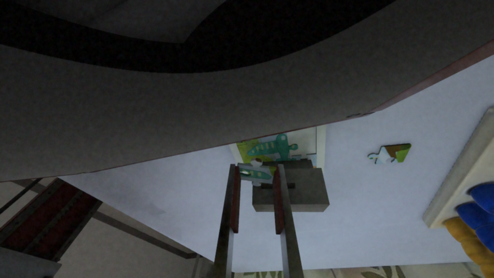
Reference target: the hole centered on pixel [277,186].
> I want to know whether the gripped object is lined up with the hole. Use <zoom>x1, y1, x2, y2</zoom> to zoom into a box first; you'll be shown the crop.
<zoom>190, 120, 320, 250</zoom>
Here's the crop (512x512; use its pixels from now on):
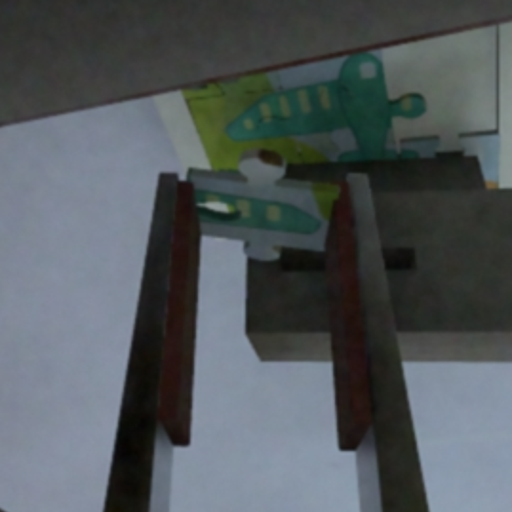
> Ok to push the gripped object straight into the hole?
No. Swing the gripped object's rear end 7.2° left, pivoting on its leading end. Twist it 6.5° counterclockwise, as seen from its rear end. Move the gripped object 19 mm right and 4 mm to the near side. Then guide it straight in.
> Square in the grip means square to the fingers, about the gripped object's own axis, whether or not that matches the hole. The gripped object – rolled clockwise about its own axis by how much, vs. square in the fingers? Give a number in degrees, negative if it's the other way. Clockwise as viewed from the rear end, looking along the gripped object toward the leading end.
7.3
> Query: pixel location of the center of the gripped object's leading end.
(261, 256)
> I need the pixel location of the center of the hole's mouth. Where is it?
(345, 259)
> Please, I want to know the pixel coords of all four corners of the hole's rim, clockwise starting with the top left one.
(276, 250), (414, 247), (417, 269), (276, 271)
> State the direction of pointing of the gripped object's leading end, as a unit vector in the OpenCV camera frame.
[0.04, 0.58, 0.81]
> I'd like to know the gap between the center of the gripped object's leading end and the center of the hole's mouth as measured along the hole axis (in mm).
2 mm
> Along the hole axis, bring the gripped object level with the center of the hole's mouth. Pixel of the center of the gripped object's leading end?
(262, 259)
